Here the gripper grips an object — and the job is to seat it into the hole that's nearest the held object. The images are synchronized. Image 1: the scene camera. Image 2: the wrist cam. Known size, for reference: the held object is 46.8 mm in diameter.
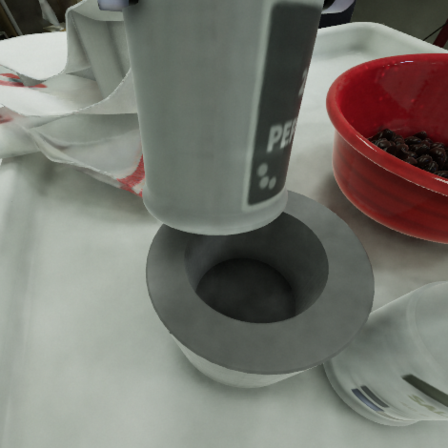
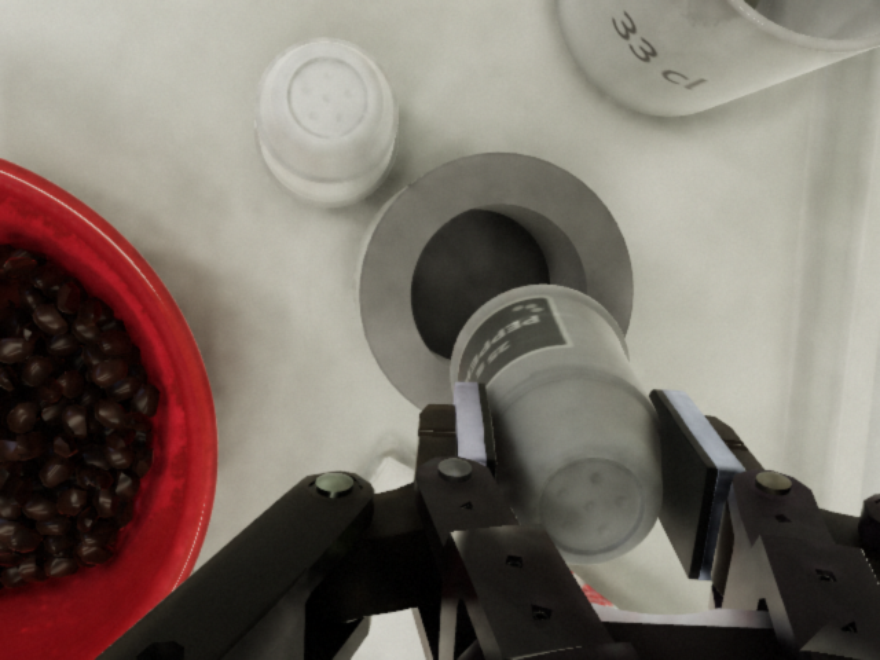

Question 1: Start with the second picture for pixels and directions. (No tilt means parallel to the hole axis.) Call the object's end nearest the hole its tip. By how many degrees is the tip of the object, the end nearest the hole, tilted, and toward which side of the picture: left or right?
7° to the right

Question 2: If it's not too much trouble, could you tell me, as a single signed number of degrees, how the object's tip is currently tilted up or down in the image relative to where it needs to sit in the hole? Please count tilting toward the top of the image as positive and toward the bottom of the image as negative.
+10°

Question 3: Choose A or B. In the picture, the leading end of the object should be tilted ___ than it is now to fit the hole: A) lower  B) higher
A

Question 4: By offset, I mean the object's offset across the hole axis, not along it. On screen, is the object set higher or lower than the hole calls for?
lower

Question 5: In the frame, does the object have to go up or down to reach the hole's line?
It has to go up in the frame.

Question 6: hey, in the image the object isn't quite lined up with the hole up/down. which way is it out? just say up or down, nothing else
down

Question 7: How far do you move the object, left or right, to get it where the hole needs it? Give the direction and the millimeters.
7 mm left

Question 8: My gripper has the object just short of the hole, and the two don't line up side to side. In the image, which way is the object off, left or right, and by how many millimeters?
Right, 7 mm
